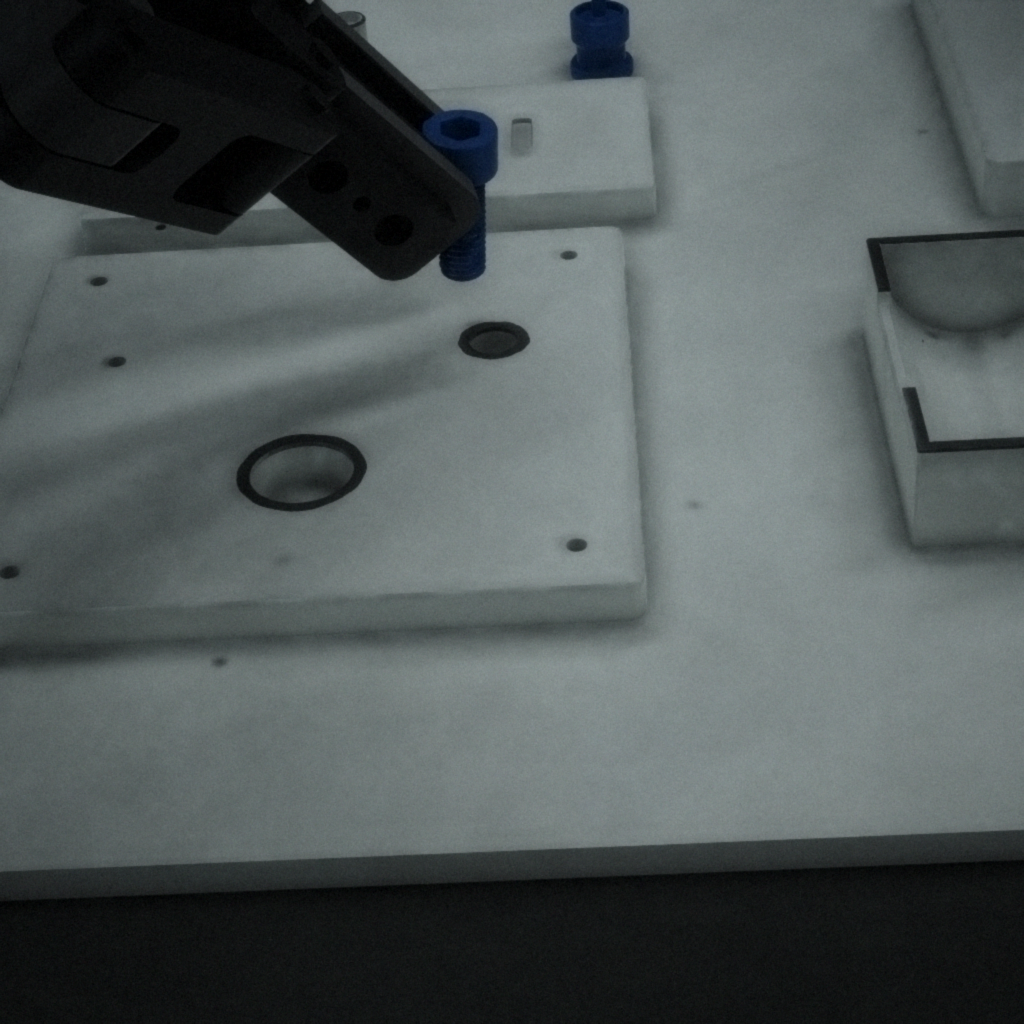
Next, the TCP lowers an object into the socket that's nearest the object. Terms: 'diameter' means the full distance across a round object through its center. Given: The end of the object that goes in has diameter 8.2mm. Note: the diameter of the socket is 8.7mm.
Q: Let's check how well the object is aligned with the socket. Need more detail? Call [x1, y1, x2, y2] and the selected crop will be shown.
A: [340, 120, 630, 410]
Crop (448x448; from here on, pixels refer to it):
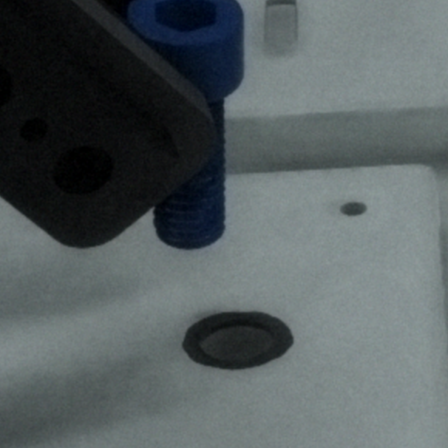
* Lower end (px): (189, 228)
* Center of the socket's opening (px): (237, 339)
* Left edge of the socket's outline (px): (199, 343)
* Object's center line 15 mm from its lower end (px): (187, 117)
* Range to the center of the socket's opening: 39.7 cm
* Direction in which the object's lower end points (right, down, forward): [0.00, 0.75, 0.66]
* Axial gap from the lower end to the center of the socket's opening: 1.53 cm
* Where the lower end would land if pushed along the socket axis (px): (199, 343)
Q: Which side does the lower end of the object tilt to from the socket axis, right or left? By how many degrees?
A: 4° left
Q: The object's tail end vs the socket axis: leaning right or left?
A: Right
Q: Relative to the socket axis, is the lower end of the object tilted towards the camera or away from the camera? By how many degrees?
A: 5° away
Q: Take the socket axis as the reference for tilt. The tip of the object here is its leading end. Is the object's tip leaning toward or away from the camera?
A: It's leaning away from the camera.
